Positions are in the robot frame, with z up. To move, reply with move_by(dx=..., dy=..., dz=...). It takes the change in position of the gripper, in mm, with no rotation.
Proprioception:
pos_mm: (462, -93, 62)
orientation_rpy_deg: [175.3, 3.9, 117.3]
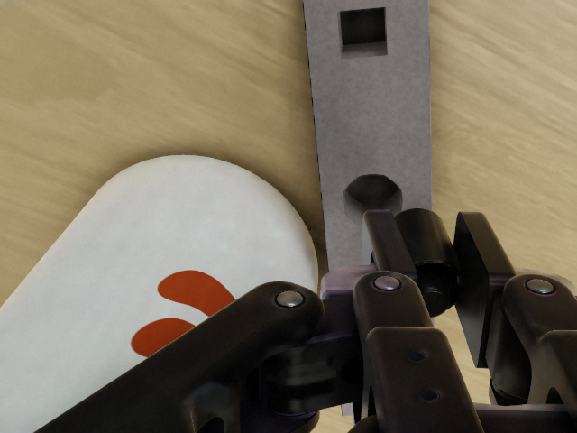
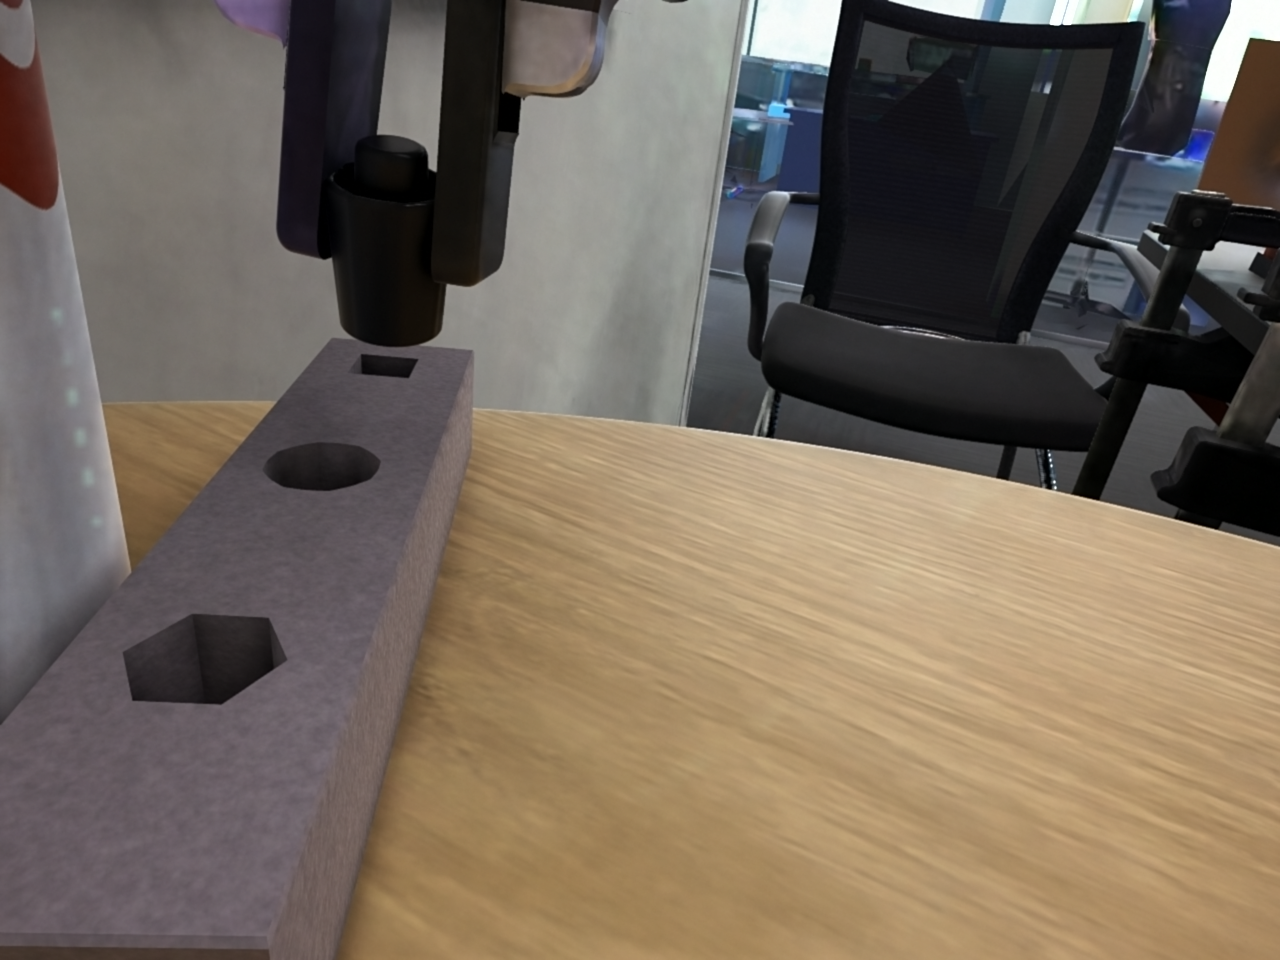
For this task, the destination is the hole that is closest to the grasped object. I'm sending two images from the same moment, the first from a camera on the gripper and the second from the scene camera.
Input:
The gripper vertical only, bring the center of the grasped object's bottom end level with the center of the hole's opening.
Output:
move_by(dx=0, dy=0, dz=-25)
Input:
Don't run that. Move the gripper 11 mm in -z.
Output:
move_by(dx=0, dy=0, dz=-11)
